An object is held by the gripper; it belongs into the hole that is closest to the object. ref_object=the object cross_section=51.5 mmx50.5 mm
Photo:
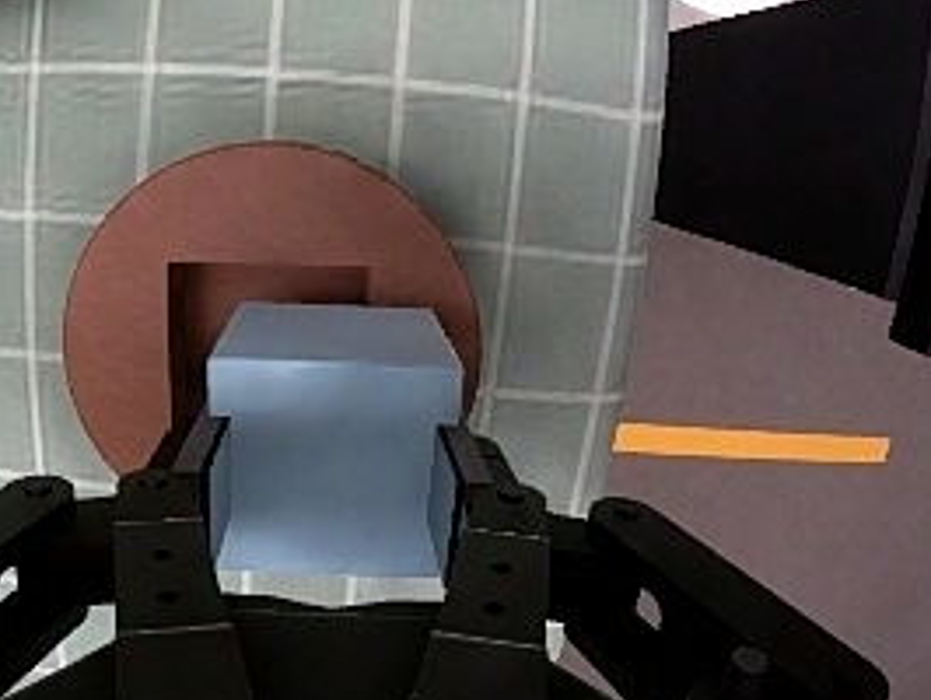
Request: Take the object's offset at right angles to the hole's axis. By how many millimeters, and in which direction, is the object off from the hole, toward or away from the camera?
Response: 5.9 mm away from the camera
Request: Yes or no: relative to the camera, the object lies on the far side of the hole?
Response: Yes
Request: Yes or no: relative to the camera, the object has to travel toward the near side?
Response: Yes
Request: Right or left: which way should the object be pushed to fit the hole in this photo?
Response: It should be pushed to the left.
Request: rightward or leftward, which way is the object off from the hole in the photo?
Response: rightward
